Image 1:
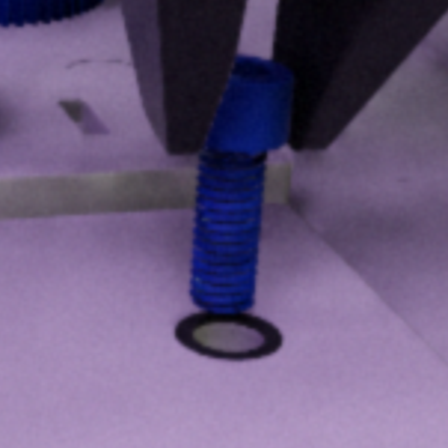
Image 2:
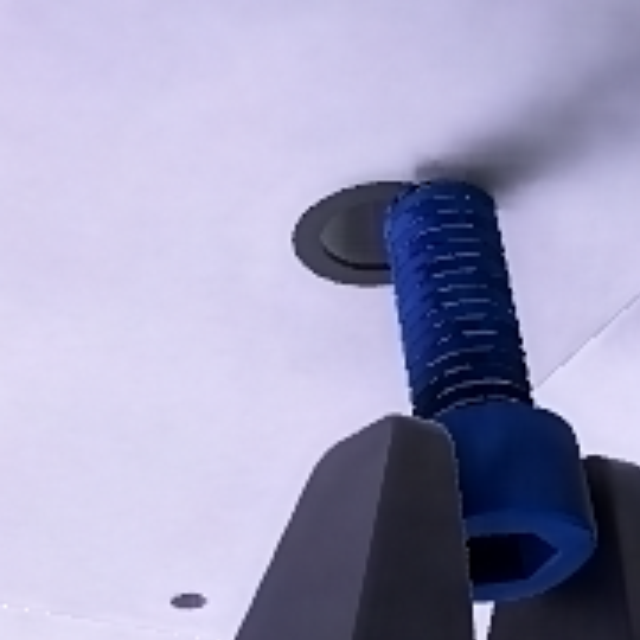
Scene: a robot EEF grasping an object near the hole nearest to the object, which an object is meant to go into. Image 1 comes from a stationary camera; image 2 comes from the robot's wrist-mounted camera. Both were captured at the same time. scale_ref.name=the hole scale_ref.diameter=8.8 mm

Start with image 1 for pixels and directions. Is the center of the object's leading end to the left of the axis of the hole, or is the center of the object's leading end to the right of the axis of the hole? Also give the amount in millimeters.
Left, 1.2 mm

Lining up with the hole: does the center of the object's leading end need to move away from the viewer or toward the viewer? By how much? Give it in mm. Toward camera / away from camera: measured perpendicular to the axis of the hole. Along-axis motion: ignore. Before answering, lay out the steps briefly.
Image 1: leading end at (221, 300), hole at (228, 334)
Image 2: leading end at (438, 211), hole at (380, 236)
Let g be the gap along the axis, d the offset away from image 1's camera, and s the offset to the right in image 1
s ≈ -1.2 mm
In image 1 it looks 4.1 mm out along the axis: 0.9 g + 0.44 d = 4.1
In image 2 it looks 4.4 mm across the axis (right is positive): 0.83 d + 0.55 s = 4.4
Solving: g = 1.6 mm, d = 6.1 mm
Answer: Toward, 6.1 mm

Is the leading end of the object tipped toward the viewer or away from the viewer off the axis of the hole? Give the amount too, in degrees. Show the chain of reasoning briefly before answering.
Leading end at (221, 300)
20 mm back along its center line: (233, 139)
If it were straight, that would be at (234, 142)
The difference has a component of 2.4 px away from the viewer
At about 2.92 px/mm, that's 2.4 / 2.92 = 0.8 mm
Its tail end leans asin(0.8 / 20) = 2° that way, so its leading end points toward the viewer
Answer: Toward, 2°
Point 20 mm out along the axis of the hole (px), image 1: (242, 174)
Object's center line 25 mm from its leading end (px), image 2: (492, 514)
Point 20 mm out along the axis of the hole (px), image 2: (406, 472)
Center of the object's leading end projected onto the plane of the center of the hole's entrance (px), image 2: (436, 194)
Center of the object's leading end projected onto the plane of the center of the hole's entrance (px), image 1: (220, 311)

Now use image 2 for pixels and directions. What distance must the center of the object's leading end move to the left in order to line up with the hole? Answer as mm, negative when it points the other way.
4.5

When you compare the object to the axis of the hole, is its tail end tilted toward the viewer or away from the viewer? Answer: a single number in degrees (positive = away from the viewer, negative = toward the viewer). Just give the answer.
-2
